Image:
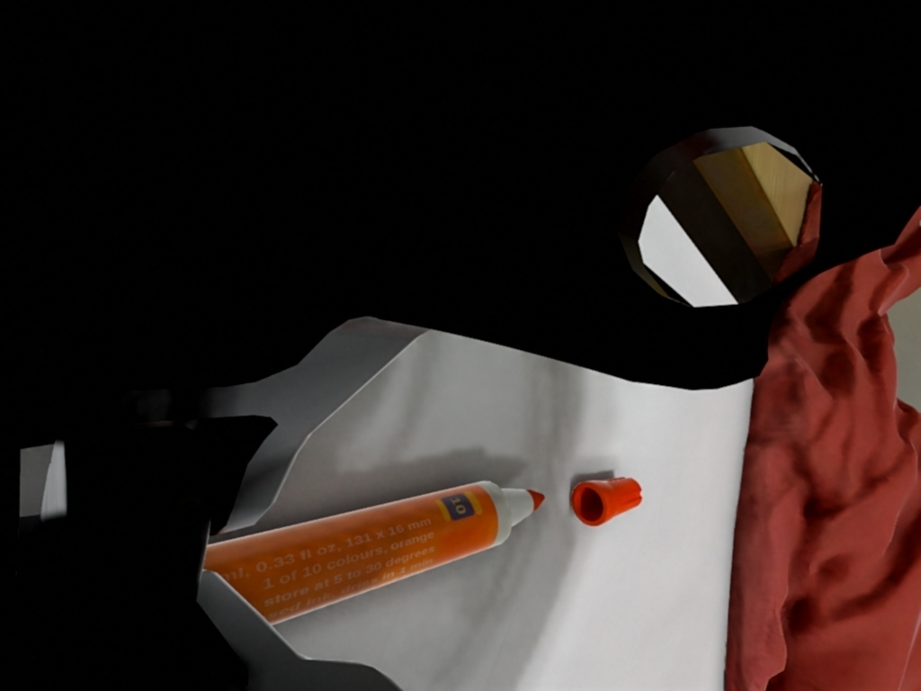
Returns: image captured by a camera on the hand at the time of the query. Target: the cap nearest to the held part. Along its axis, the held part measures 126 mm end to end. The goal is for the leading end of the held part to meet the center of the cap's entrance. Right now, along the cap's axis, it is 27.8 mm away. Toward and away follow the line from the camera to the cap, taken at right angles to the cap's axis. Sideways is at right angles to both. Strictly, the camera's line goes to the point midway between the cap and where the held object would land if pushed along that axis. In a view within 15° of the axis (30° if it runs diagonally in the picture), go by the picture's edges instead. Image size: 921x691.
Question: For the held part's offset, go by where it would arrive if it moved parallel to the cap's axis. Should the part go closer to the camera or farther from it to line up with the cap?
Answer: Farther
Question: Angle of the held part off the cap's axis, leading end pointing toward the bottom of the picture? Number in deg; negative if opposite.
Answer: -1
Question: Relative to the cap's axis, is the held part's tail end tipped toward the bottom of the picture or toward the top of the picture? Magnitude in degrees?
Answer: 1° down
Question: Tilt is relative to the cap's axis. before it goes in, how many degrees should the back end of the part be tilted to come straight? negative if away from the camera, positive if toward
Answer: +3°
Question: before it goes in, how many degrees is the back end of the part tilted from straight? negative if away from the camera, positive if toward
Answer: -3°
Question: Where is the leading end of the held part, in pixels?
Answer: x=543, y=496
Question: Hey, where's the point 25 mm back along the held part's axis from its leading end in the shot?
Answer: x=481, y=514
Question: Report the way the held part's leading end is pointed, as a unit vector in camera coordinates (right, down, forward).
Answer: [0.77, 0.02, 0.64]
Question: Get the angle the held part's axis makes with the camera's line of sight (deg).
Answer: 43
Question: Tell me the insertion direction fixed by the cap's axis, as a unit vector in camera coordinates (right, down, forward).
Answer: [0.75, 0.06, 0.66]
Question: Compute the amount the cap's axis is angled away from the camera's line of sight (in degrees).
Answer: 36
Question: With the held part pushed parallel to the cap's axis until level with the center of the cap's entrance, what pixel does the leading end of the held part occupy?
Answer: x=595, y=483
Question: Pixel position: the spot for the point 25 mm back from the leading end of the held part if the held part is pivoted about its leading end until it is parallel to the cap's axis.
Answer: x=484, y=512
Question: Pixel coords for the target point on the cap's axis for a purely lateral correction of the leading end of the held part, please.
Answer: x=536, y=520
